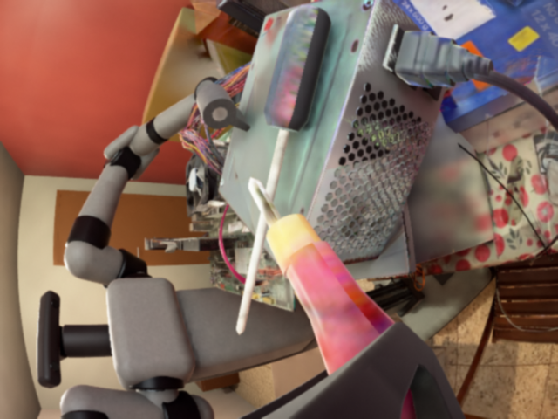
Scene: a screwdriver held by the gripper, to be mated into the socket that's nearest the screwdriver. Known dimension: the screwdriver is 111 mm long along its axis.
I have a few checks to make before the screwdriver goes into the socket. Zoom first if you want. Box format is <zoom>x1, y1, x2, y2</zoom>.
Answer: <zoom>150, 40, 370, 260</zoom>
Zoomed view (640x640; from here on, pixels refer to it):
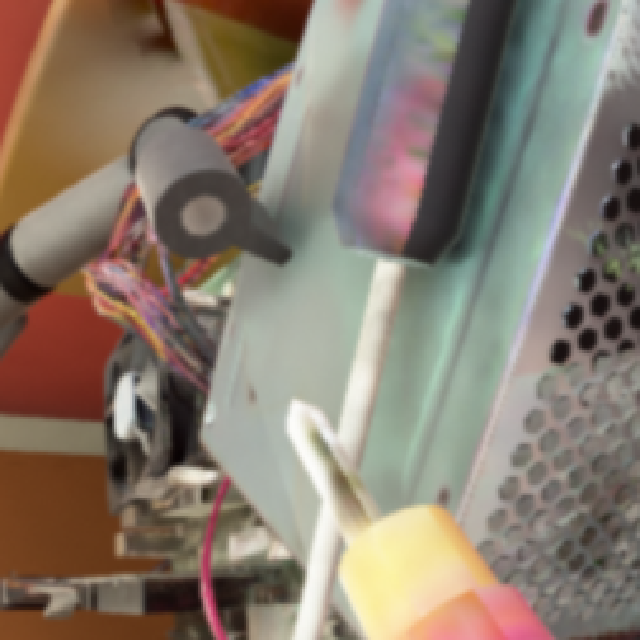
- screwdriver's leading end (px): (292, 399)
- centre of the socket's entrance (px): (203, 215)
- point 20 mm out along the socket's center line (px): (225, 260)
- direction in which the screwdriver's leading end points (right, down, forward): [-0.42, -0.70, 0.58]
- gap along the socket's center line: 0.070 m
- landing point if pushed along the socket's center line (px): (191, 192)
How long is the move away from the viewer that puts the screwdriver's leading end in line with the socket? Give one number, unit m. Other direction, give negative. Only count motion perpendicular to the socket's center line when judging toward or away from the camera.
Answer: 0.006
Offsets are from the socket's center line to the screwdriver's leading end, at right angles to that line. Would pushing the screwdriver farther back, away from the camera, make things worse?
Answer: No
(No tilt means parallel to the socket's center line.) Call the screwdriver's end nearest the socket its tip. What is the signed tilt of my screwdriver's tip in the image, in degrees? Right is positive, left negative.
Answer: -2°
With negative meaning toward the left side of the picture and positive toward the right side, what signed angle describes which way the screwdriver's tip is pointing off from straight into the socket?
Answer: -2°
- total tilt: 2°
